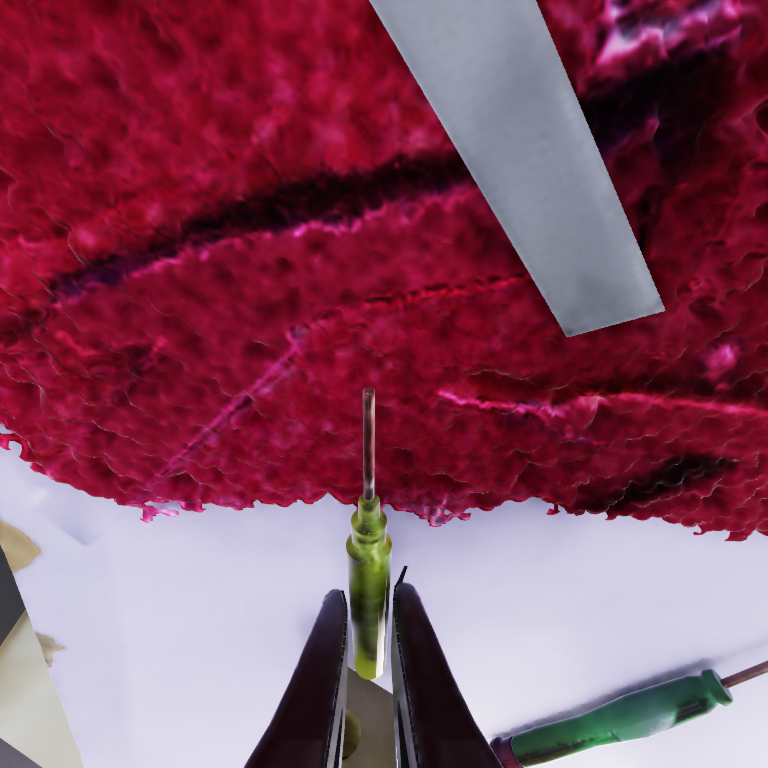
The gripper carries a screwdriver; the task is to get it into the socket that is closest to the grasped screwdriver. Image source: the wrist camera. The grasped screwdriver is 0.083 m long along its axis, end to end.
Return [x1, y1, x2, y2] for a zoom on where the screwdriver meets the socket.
[240, 538, 470, 768]
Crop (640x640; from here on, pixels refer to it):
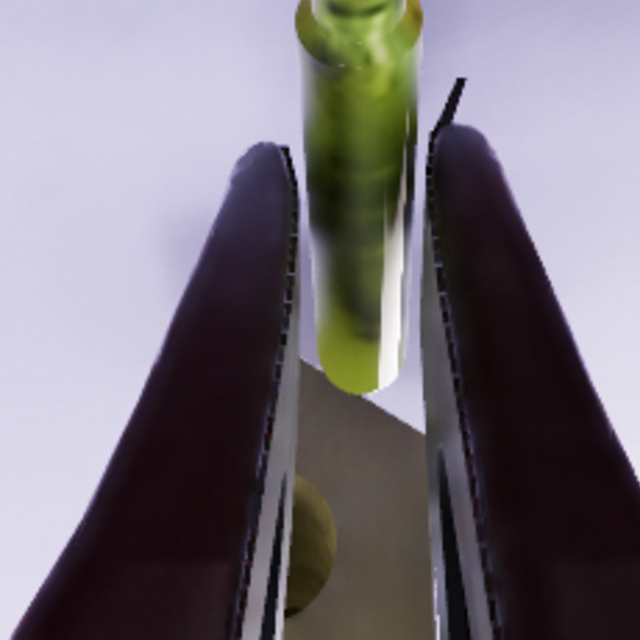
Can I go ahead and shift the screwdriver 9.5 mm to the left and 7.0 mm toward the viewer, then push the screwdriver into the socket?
Yes. It's already straight, so go ahead.
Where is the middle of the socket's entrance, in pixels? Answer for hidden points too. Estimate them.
(272, 544)
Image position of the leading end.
(362, 348)
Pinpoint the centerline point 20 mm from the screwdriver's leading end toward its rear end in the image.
(361, 229)
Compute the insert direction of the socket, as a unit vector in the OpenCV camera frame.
[0.00, 0.84, 0.55]
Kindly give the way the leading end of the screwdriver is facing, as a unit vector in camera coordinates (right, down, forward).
[-0.01, 0.84, 0.55]
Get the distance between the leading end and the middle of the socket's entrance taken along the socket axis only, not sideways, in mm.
19.3
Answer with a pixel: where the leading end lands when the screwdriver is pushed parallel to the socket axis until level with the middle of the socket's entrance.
(364, 442)
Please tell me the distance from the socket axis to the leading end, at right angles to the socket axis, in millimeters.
11.8
